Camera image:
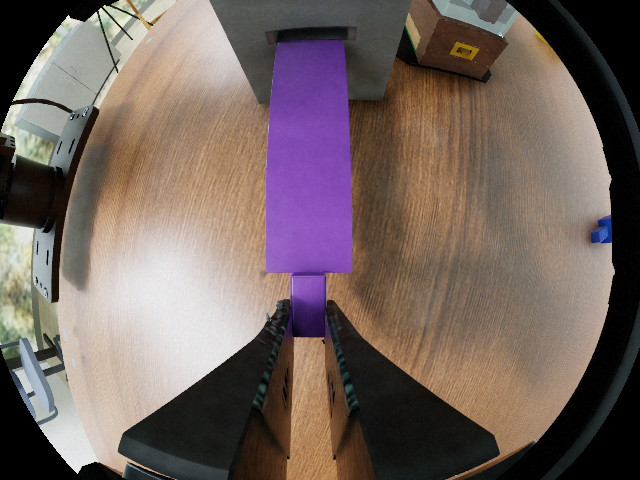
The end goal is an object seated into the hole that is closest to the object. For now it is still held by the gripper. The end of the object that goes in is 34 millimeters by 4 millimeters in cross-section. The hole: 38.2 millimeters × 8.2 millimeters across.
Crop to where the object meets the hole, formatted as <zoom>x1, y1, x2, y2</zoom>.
<zoom>130, 0, 470, 340</zoom>
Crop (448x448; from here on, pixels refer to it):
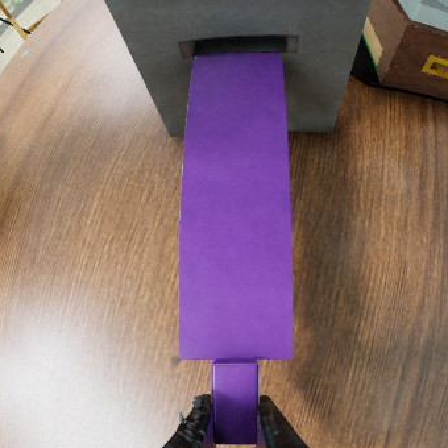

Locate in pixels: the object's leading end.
(237, 53)

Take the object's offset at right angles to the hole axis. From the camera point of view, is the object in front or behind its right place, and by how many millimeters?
Behind, 3.6 mm

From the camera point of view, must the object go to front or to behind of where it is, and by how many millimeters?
To front, 3.6 mm

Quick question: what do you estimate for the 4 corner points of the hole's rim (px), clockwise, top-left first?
(187, 42), (288, 36), (287, 51), (191, 56)

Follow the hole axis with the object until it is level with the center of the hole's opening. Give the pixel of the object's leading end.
(237, 51)

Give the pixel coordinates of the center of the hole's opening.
(238, 44)

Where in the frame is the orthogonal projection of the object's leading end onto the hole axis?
(238, 47)

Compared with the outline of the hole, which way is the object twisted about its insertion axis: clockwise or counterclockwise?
It's twisted clockwise.

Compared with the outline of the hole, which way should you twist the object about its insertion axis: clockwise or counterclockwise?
Twist it counterclockwise.

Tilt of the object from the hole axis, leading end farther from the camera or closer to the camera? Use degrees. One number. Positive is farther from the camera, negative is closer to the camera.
-5

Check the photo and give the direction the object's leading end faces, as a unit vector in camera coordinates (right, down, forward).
[0.00, -1.00, -0.02]

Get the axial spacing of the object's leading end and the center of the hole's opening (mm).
1.7

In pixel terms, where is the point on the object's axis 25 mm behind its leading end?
(236, 97)
